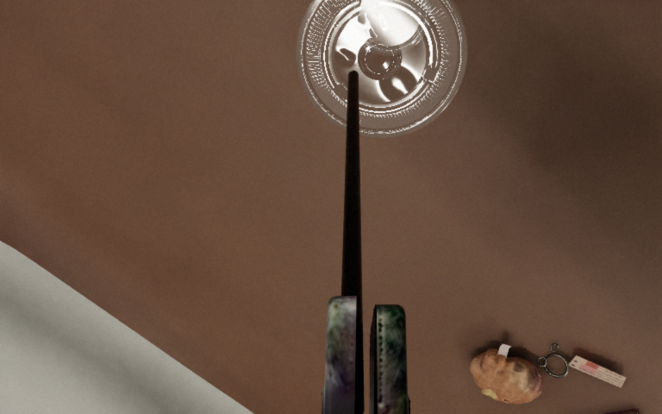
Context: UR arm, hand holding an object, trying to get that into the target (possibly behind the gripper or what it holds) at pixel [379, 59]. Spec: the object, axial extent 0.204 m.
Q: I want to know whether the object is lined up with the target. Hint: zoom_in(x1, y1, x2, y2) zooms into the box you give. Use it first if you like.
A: zoom_in(190, 0, 560, 370)
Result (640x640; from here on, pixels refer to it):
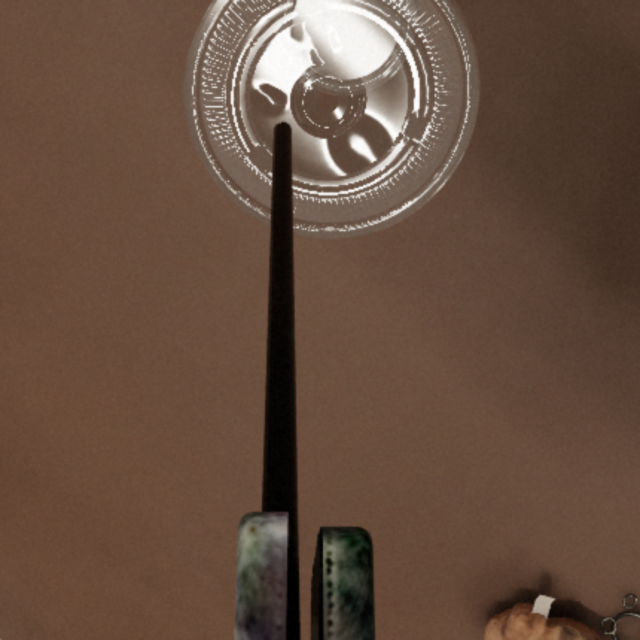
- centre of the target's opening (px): (327, 103)
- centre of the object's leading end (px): (282, 130)
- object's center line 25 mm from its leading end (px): (282, 160)
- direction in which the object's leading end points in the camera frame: [0.04, -0.57, 0.82]
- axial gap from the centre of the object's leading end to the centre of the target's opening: 26 mm
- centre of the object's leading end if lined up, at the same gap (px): (322, 125)
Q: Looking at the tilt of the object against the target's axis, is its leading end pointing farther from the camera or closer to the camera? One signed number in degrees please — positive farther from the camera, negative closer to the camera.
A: -2
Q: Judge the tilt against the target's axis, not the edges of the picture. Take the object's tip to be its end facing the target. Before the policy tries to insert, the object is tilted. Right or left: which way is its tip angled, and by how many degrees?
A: Left, 7 degrees
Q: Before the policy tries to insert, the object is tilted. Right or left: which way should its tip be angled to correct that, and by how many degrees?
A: Right, 7 degrees
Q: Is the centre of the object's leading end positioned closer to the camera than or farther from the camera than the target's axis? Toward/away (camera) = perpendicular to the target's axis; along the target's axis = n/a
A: farther
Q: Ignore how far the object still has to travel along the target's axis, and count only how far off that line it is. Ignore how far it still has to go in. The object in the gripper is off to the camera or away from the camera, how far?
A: Away from the camera, 5 mm.
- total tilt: 7 degrees
